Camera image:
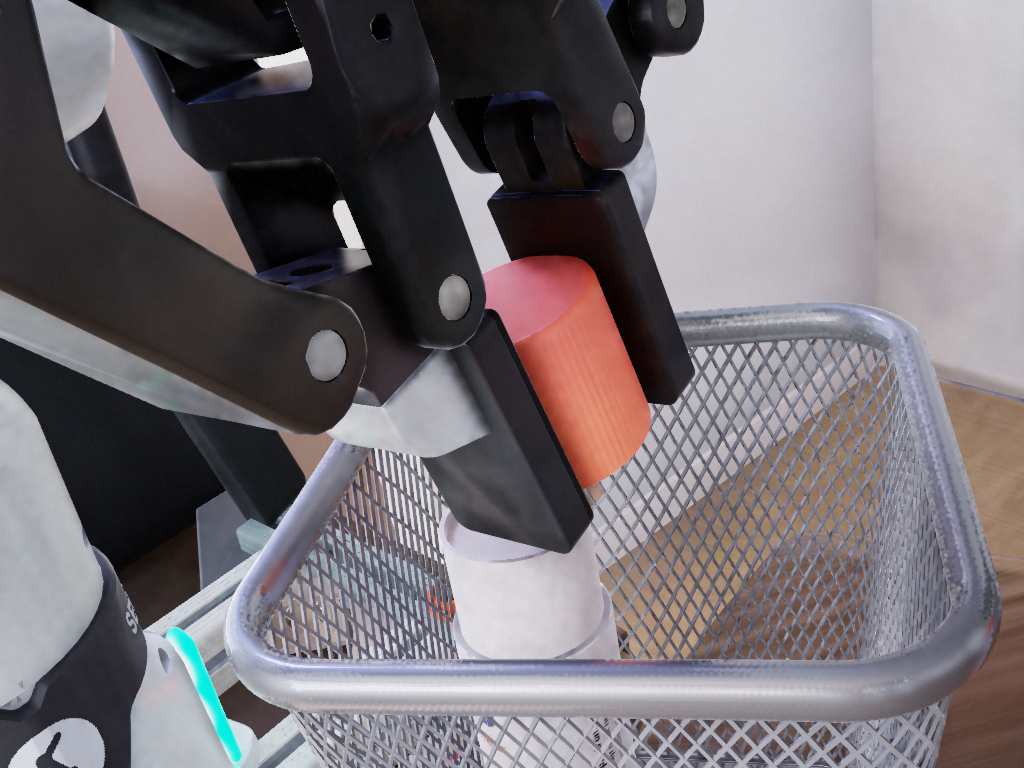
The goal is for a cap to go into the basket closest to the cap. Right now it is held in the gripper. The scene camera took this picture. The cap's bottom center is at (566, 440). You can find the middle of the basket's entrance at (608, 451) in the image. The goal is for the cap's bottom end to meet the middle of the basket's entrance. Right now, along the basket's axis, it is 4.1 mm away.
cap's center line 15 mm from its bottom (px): (531, 361)
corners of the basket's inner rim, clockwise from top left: (411, 337), (887, 304), (977, 663), (220, 657)
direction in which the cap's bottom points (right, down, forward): [0.37, 0.79, 0.49]
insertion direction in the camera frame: [0.17, 0.87, 0.46]
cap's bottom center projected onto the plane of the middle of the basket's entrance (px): (570, 463)

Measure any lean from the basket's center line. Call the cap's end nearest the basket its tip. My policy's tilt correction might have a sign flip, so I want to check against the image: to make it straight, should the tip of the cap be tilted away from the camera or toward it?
The tip should be tilted toward the camera.

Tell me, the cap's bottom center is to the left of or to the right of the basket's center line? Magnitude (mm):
6.1 mm left

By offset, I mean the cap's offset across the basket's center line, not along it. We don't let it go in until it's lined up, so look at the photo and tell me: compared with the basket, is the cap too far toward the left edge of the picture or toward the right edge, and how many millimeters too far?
Toward the left edge, 6.1 mm

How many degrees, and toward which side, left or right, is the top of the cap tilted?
12 degrees, left

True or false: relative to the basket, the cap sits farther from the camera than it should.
False

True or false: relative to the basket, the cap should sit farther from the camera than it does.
True
